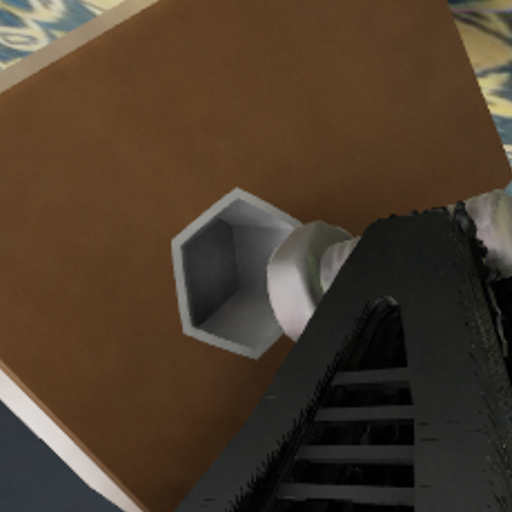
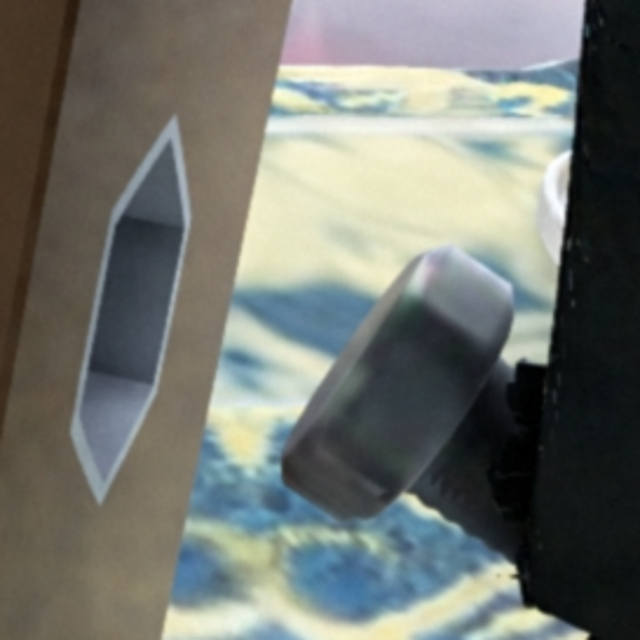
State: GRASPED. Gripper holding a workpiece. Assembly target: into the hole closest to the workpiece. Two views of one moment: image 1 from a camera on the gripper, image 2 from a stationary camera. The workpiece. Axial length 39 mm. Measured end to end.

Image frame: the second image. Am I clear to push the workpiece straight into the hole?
No. Swing the workpiece's rear end 22 deg toward the top of the picture and 9 deg toward the viewer, pivoting on its leading end. Then push it straight in.
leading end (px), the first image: x=306, y=293
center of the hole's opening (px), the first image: x=247, y=275
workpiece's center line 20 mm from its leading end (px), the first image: x=406, y=263
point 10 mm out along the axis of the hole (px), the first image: x=279, y=280
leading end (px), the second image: x=348, y=355
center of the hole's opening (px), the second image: x=136, y=313
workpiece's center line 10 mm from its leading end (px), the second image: x=460, y=430
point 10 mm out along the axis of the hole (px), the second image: x=261, y=340
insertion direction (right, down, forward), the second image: [-0.95, -0.22, 0.21]
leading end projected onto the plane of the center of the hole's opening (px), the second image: x=132, y=309
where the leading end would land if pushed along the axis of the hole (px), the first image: x=250, y=284
